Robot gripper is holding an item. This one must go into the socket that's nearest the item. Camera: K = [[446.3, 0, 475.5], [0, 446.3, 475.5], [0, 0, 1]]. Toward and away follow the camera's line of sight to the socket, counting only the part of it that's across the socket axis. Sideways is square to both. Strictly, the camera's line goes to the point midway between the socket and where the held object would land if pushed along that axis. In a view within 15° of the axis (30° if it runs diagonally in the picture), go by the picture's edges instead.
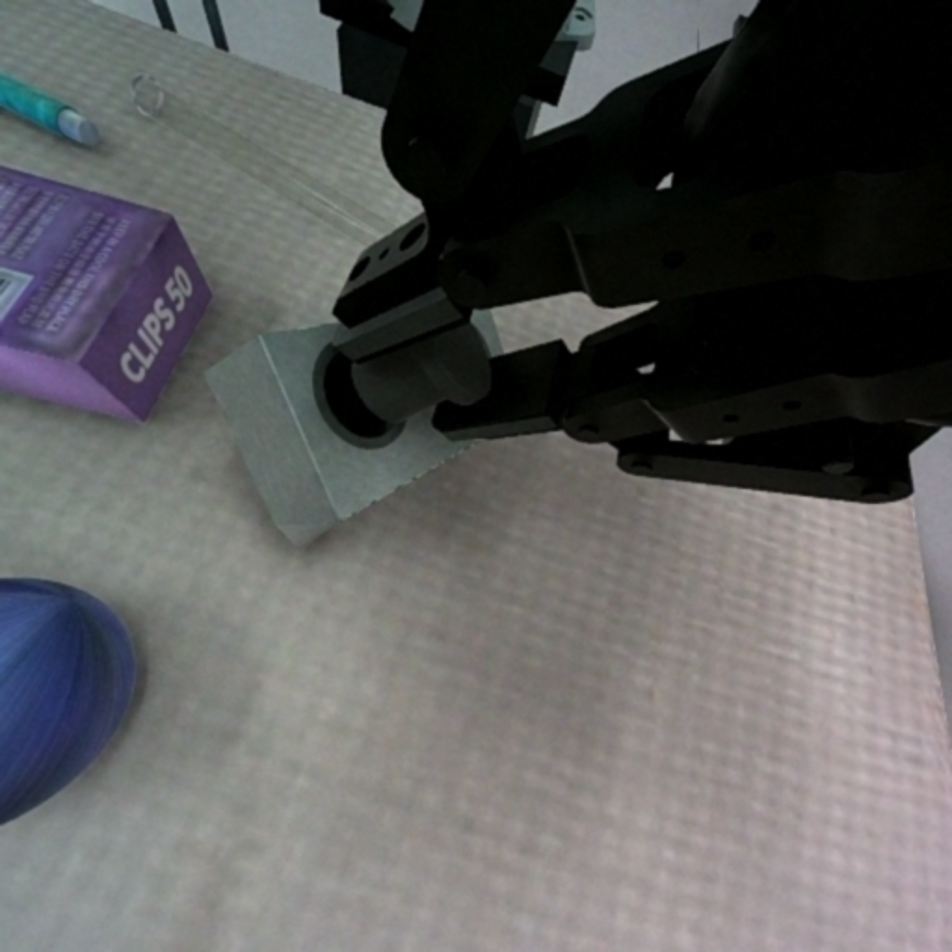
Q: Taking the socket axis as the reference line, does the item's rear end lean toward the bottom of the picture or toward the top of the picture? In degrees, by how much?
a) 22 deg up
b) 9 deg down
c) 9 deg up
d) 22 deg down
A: c

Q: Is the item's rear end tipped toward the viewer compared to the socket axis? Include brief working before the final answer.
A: If it were straight, the item would be seen about 40° from end-on
It's seen about 56° from end-on
Its rear end leans 56 - 40 = 16° away from the viewer, so its leading end points toward the viewer
So: no

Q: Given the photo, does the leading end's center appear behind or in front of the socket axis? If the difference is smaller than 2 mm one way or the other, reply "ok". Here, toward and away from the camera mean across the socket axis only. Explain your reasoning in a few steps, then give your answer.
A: Leading end at (379, 389), socket at (365, 393)
Gap along the axis ≈ 6.3 mm
Pushed straight in, it lands at (365, 394)
Its miss has a component of 0.0 px away from the viewer
Scale that way ≈ 2.78 px/mm
Offset = 0.0 / 2.78 = 0.0 mm
So: ok
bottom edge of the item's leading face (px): (398, 423)
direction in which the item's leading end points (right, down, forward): [-0.81, 0.35, 0.47]
